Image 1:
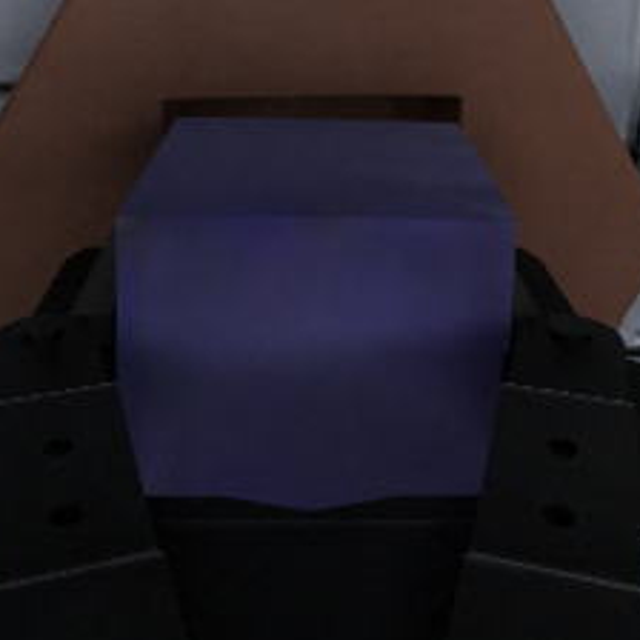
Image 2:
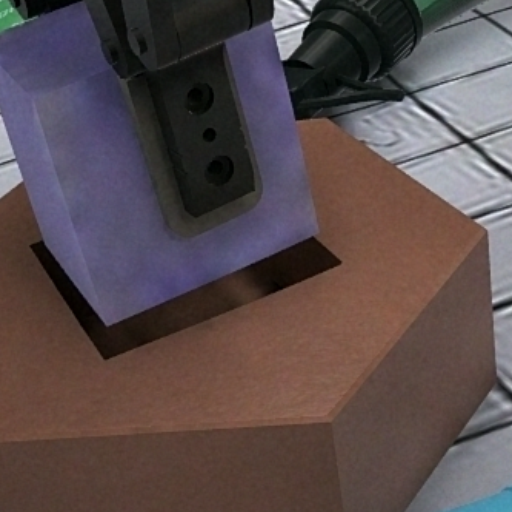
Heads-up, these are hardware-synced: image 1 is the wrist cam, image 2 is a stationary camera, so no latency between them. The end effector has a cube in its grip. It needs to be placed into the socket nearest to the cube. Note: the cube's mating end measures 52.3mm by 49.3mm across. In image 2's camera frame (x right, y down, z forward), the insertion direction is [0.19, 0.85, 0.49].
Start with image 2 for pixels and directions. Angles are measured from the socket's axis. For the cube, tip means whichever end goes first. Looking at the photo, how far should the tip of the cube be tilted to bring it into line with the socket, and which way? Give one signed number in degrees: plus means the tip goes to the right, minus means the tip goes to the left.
-4.4°
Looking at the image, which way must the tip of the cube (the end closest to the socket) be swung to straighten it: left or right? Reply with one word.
left
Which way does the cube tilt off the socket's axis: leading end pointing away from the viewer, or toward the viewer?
toward
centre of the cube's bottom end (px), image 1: (313,258)
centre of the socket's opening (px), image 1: (311,251)
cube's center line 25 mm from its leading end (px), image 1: (317,322)
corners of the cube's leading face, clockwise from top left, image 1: (176,115), (458,121), (442,392), (176,387)
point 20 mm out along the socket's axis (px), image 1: (327,292)
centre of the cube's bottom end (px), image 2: (172,239)
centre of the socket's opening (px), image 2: (175,255)
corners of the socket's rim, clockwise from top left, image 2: (21,247), (232,167), (345,263), (106,361)
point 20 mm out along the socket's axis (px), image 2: (160,180)
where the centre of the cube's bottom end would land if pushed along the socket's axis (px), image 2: (175,254)
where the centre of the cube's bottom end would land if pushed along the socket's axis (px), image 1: (310,250)
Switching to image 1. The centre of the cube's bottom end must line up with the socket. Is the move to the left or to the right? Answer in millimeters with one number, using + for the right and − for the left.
0.1
